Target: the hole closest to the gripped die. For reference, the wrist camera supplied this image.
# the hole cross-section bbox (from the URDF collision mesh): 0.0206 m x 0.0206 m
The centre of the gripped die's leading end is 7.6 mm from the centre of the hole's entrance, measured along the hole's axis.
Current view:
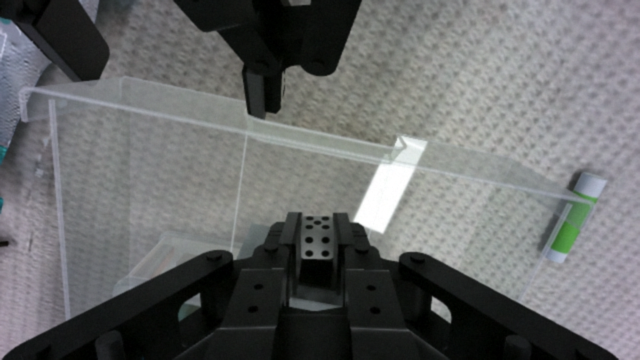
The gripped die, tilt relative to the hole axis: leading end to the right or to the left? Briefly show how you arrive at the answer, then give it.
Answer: Leading end at [317, 250]
10 mm back along its center line: [317, 233]
If it were straight, that would be at [321, 232]
The difference has a component of 4.1 px to the left
At about 2.11 px/mm, that's 4.1 / 2.11 = 1.9 mm
Its tail end leans asin(1.9 / 10) = 11° that way, so its leading end points to the right
Final answer: Right
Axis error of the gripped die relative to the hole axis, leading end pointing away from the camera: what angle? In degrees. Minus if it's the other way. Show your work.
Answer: Leading end at [317, 250]
10 mm back along its center line: [317, 233]
If it were straight, that would be at [321, 232]
The difference has a component of 1.0 px nearer to the camera
At about 1.03 px/mm, that's 1.0 / 1.03 = 1.0 mm
Its tail end leans asin(1.0 / 10) = 6° that way, so its leading end points further from the camera
Final answer: 6
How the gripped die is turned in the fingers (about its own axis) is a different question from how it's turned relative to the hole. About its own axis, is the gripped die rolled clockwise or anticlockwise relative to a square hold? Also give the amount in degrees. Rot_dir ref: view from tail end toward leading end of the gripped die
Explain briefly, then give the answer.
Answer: Across its leading end, its midline runs from [301, 250] to [333, 250]
Square in the fingers, that would run from [301, 250] to [333, 250]
So it's rolled about 0°
Final answer: 0 degrees
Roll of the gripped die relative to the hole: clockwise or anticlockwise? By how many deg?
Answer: 1 degree anticlockwise
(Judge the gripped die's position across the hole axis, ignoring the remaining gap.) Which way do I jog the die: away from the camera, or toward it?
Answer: toward
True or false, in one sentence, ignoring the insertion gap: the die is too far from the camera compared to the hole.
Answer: True, it is too far from the camera.
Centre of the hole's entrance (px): [314, 270]
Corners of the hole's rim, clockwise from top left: [295, 254], [334, 262], [336, 288], [291, 280]
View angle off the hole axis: 55 degrees
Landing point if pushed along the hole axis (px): [314, 263]
